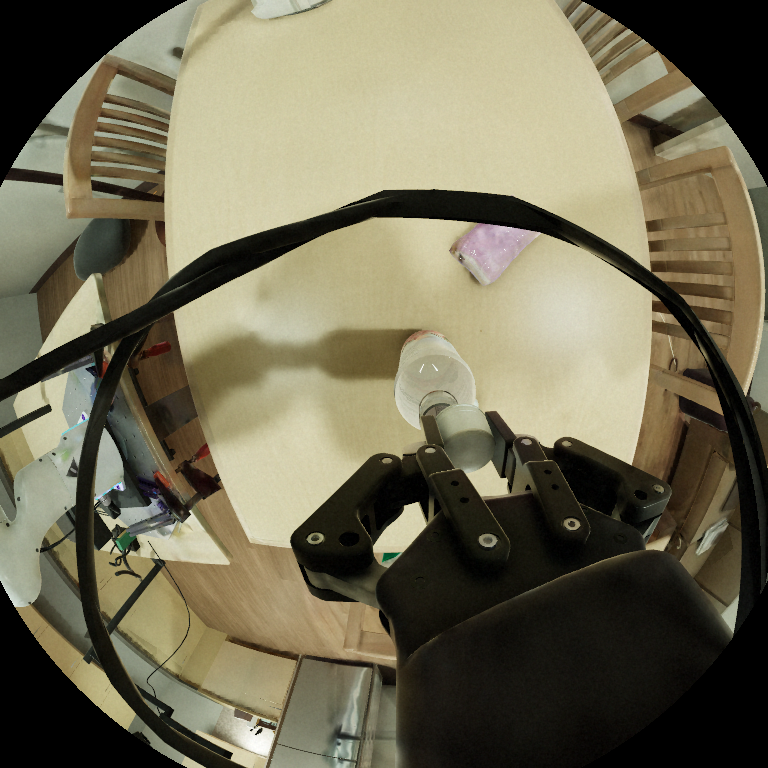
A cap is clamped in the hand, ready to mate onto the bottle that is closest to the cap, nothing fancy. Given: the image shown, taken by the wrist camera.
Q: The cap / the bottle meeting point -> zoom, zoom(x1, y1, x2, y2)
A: zoom(380, 370, 490, 480)
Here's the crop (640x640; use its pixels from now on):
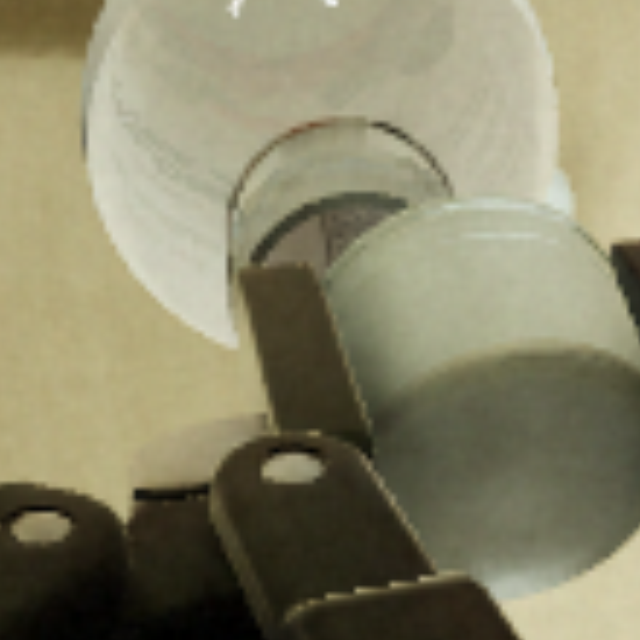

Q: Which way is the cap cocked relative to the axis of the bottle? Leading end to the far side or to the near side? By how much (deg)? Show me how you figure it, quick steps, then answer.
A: Leading end at (461, 328)
20 mm back along its center line: (503, 462)
If it were straight, that would be at (491, 425)
The difference has a component of 42.2 px to the far side
At about 9.65 px/mm, that's 42.2 / 9.65 = 4.4 mm
Its rear end leans asin(4.4 / 20) = 13° that way, so its leading end points to the near side
Answer: Near side, 13°

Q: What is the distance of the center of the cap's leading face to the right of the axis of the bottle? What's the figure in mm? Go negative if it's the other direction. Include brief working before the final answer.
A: Leading end at (461, 328), bottle at (357, 304)
Gap along the axis ≈ 9.8 mm
Pushed straight on, it lands at (448, 288)
Its miss has a component of 92.3 px right
Scale that way ≈ 9.63 px/mm
Offset = 92.3 / 9.63 = 9.6 mm
Answer: 9.6

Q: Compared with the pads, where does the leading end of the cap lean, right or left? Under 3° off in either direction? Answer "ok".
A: ok

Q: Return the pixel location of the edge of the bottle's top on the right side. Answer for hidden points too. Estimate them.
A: (474, 272)

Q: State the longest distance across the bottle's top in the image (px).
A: 242 px

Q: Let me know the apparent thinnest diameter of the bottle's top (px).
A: 217 px

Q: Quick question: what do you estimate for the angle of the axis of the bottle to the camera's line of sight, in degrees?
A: 25°

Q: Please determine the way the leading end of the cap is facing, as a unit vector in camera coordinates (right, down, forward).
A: [0.01, -0.48, 0.88]
